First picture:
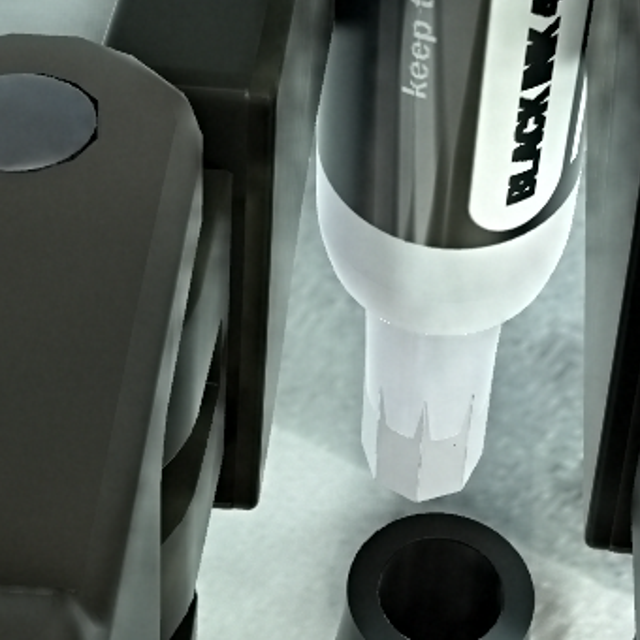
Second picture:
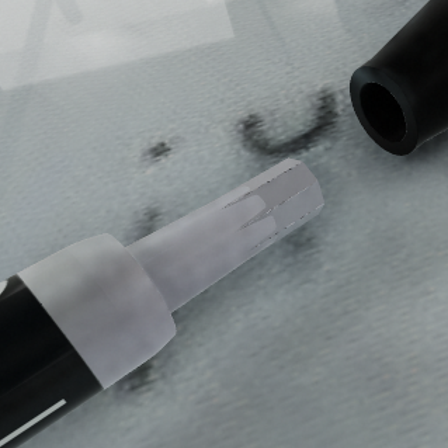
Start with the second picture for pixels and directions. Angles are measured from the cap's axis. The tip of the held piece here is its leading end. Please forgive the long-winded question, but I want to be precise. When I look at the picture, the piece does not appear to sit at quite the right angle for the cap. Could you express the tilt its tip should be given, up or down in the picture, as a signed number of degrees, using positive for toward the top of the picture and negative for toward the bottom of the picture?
+5°

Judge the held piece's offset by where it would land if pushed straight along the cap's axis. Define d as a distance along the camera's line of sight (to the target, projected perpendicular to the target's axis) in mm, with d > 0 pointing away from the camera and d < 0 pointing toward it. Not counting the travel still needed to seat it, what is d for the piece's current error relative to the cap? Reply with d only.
-2.5

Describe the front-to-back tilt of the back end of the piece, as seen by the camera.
Leaning toward the camera

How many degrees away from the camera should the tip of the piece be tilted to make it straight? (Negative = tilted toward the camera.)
-7°

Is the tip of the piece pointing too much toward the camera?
No

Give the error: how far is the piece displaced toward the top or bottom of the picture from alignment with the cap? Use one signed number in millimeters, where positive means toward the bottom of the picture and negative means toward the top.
+1.6 mm
